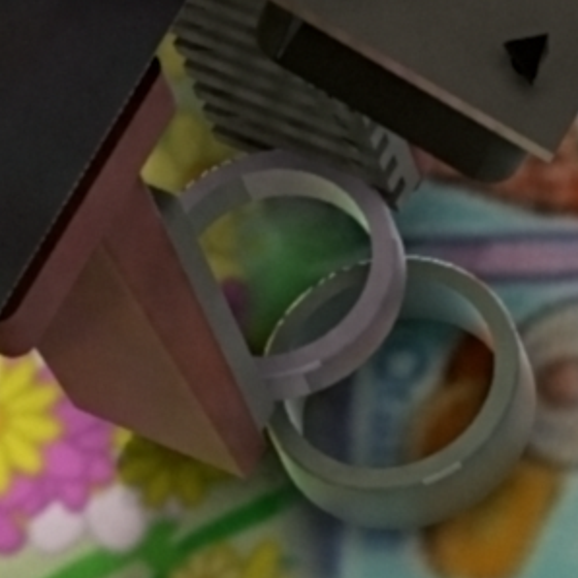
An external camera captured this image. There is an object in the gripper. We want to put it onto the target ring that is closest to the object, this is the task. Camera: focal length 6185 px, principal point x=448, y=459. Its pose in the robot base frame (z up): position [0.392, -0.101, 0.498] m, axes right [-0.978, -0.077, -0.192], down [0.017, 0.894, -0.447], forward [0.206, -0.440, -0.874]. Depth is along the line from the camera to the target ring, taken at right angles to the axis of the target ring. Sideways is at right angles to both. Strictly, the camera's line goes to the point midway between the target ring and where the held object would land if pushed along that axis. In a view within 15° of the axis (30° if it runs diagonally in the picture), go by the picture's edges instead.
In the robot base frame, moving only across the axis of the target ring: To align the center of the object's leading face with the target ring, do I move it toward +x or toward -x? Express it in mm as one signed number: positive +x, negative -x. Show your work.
Move to the right ≈ 6.1 mm, along [-0.90, -0.44, 0.00]
Move further from the camera ≈ -11.9 mm, along [0.44, -0.90, 0.00]
x: 6.1 × -0.9 + -11.9 × 0.44 = -10.7 mm
Answer: -10.7
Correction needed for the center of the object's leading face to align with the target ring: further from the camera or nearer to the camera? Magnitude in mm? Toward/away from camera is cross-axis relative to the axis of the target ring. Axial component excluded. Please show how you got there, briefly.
Lower end at x=278, y=287, target ring at x=388, y=371
Gap along the axis ≈ 1.8 mm
Pushed straight on, it lands at x=282, y=296
Its miss has a component of 111.7 px further from the camera
Scale that way ≈ 9.38 px/mm
Offset = 111.7 / 9.38 = 11.9 mm
Answer: Nearer, 11.9 mm
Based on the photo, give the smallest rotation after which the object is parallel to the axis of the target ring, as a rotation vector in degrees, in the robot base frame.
[0, 1, 0]
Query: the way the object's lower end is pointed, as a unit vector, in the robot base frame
[0.01, 0.00, -1.00]
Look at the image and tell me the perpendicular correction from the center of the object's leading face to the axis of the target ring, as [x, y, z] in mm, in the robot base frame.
[-10.7, 8.0, 0.0]
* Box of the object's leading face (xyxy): [152, 173, 406, 403]
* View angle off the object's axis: 31°
